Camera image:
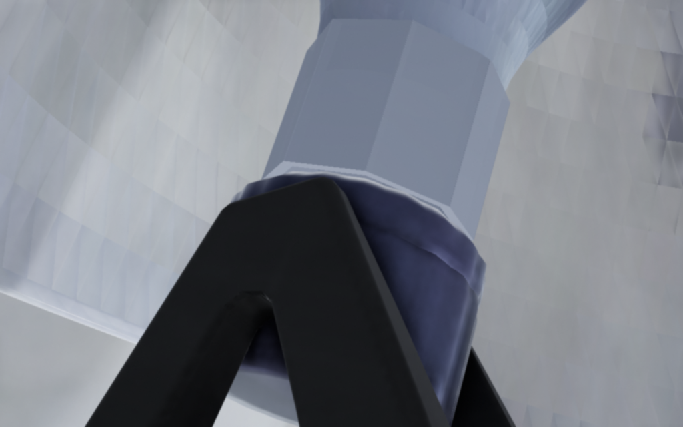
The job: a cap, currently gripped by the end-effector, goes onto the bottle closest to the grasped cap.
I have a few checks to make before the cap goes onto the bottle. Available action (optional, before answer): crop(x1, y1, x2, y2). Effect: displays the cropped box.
crop(180, 67, 540, 427)
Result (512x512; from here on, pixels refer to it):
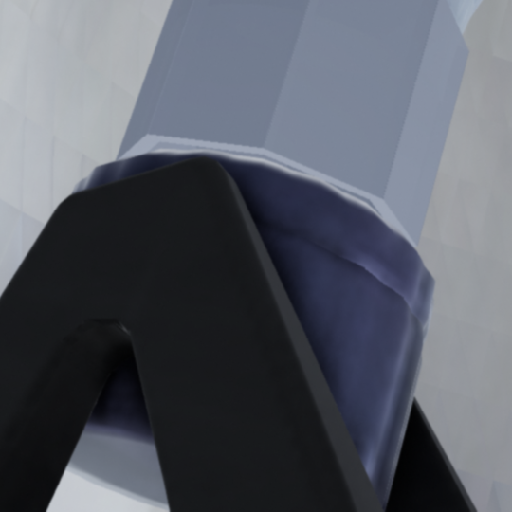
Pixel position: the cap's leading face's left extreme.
[86, 183]
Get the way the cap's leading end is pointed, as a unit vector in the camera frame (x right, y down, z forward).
[0.28, -0.86, 0.42]
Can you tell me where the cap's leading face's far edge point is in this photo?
[237, 296]
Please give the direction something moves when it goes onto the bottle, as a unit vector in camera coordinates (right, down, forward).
[0.29, -0.92, 0.28]
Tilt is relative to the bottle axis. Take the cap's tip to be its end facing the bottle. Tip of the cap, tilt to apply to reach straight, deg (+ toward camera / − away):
9°
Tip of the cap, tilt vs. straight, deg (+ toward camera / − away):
-9°
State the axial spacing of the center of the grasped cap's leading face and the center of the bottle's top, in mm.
3.2 mm
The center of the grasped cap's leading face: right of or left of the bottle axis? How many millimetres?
right, 0.1 mm
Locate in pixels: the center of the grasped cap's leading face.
[256, 235]
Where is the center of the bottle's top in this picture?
[265, 204]
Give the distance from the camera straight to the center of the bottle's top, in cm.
10.6 cm
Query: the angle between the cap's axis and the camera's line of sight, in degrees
66°
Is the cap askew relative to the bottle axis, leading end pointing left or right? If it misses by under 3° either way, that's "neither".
neither
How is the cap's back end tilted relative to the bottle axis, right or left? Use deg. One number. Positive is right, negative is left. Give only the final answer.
0
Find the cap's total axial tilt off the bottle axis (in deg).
9°
